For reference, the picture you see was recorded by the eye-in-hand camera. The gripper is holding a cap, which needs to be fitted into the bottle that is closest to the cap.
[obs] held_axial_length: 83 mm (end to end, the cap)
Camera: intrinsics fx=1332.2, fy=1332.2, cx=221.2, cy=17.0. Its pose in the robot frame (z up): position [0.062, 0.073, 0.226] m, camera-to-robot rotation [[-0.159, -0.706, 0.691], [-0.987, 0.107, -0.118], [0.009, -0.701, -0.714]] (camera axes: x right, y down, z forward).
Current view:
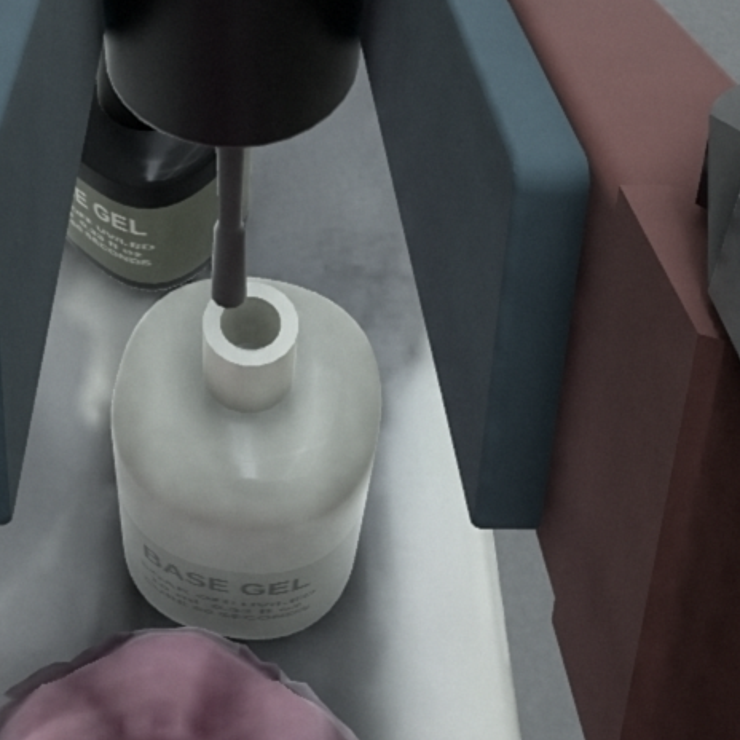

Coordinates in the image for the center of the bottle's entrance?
(250, 322)
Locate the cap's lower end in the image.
(228, 293)
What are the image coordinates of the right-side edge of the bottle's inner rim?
(281, 324)
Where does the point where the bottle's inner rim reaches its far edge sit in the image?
(251, 296)
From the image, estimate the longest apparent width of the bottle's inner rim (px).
62
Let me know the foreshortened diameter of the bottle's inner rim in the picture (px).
53
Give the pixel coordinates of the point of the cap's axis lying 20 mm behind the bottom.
(230, 179)
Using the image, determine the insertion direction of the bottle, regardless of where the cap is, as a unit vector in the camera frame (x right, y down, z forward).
[-0.01, 0.70, 0.71]
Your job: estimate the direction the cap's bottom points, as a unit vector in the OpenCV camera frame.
[0.00, 0.70, 0.71]
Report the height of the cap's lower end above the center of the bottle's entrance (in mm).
11.2
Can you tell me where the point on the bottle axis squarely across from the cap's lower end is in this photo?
(253, 268)
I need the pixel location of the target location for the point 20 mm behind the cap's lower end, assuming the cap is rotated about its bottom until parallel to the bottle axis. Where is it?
(231, 179)
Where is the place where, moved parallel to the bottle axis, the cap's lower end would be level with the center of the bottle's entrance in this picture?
(227, 347)
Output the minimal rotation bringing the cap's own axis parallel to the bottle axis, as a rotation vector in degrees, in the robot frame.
[0, 0, 0]
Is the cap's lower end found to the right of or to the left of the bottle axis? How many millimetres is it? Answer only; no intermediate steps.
2.5 mm left
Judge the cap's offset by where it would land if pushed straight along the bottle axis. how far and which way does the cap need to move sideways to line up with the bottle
2.5 mm right
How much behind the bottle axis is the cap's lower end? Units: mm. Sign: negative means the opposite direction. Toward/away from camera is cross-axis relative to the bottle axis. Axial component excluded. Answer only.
-3.3
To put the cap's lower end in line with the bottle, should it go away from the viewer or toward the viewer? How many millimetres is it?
3.3 mm away
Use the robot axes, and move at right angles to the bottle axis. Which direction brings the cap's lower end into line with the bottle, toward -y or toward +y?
-y
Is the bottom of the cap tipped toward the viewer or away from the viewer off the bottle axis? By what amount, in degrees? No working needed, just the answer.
0°
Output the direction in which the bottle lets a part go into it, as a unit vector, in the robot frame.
[0.00, 0.00, -1.00]
